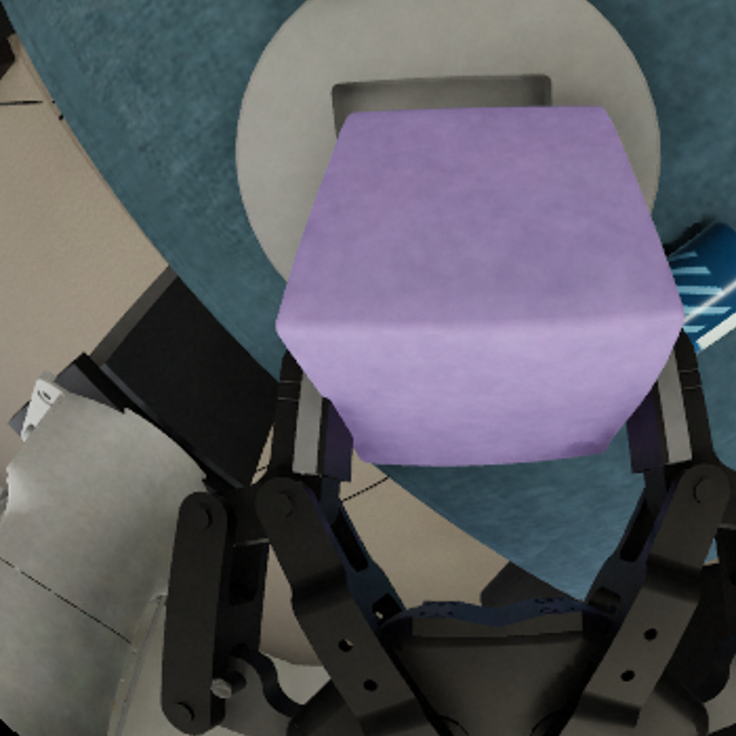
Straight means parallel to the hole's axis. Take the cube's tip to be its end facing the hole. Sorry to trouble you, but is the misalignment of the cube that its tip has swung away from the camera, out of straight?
No
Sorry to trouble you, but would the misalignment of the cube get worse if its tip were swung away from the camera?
No
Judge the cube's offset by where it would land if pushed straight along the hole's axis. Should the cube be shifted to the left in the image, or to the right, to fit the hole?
It should be shifted to the left.
